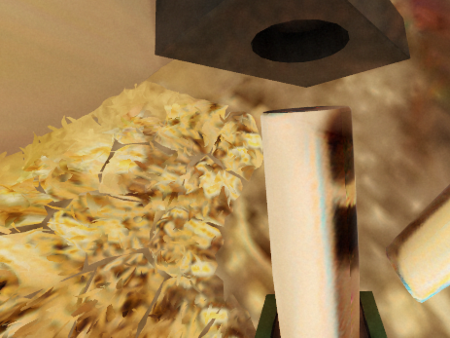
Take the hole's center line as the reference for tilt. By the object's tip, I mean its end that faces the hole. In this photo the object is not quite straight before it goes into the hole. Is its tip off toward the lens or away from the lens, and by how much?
Toward the lens, 11°
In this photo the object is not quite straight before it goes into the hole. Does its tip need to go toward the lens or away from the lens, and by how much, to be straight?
Away from the lens, 11°
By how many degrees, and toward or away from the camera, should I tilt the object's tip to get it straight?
11 degrees, away from the camera.
